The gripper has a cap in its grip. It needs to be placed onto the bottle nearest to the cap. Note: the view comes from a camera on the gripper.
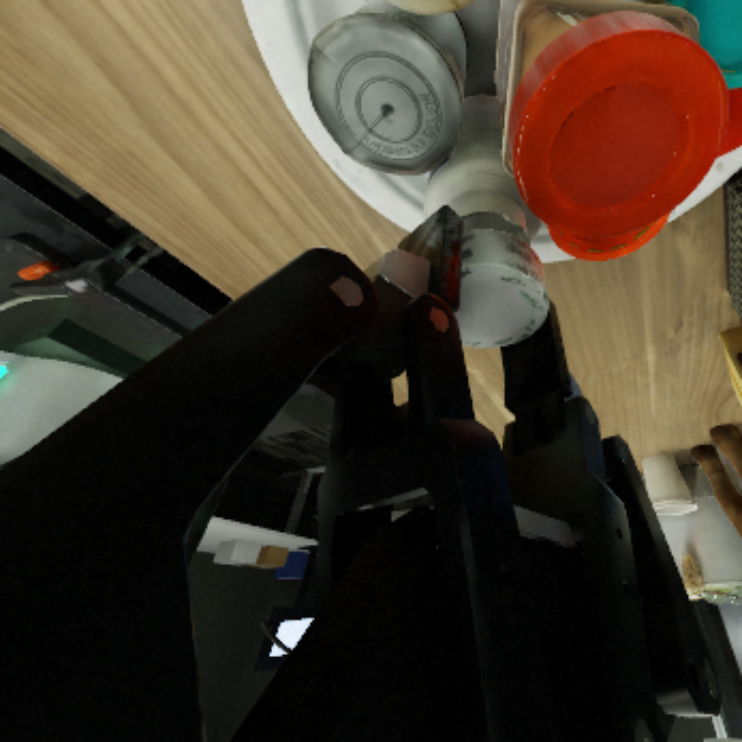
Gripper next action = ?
Move the cap 3 mm closer to the camera. Then push it straight on.
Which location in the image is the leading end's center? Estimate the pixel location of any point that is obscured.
[484, 272]
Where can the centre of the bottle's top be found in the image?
[484, 250]
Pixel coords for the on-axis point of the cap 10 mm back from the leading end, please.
[484, 294]
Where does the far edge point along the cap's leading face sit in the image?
[484, 308]
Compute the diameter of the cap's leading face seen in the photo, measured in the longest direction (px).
115
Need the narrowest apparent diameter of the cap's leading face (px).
81
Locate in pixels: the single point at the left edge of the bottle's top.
[437, 250]
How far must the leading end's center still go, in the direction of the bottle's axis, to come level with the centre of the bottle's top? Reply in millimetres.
8 mm
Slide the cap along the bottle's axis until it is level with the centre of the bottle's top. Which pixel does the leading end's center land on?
[484, 256]
